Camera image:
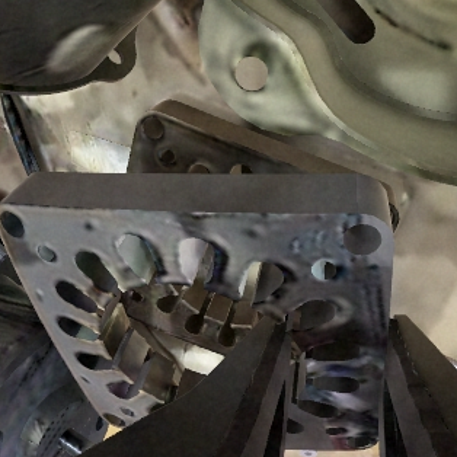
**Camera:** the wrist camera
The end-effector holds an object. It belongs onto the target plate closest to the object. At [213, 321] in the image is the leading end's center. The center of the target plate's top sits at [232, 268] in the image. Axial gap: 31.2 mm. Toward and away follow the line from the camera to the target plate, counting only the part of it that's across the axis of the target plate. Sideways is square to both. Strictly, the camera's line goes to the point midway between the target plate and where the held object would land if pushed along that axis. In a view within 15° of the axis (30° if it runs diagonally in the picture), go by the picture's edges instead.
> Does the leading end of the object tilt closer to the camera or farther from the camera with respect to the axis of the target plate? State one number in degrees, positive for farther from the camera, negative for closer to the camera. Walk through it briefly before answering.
Leading end at [213, 321]
10 mm back along its center line: [203, 355]
If it were straight, that would be at [201, 352]
The difference has a component of 2.6 px farther from the camera
At about 3.03 px/mm, that's 2.6 / 3.03 = 0.9 mm
Its rear end leans asin(0.9 / 10) = 5° that way, so its leading end points closer to the camera
Answer: -5

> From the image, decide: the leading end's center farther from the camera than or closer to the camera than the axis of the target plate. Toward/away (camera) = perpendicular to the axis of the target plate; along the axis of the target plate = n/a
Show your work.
Leading end at [213, 321], target plate at [232, 268]
Gap along the axis ≈ 31.2 mm
Pushed straight on, it lands at [242, 248]
Its miss has a component of 22.8 px closer to the camera
Scale that way ≈ 2.8 px/mm
Offset = 22.8 / 2.8 = 8.1 mm
Answer: Closer

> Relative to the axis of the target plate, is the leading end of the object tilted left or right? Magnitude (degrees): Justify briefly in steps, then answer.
Leading end at [213, 321]
10 mm back along its center line: [203, 355]
If it were straight, that would be at [201, 352]
The difference has a component of 3.0 px right
At about 4.88 px/mm, that's 3.0 / 4.88 = 0.6 mm
Its rear end leans asin(0.6 / 10) = 3° that way, so its leading end points left
Answer: 3° left

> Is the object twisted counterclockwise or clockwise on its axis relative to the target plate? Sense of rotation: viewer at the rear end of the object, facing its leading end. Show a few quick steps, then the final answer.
Across its leading end, its midline runs from [72, 305] to [382, 324]
Matched to the target plate, that would run from [62, 261] to [367, 364]
So it's rolled about 23° counterclockwise
Answer: Counterclockwise

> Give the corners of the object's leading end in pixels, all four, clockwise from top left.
[19, 170], [390, 172], [375, 413], [119, 393]
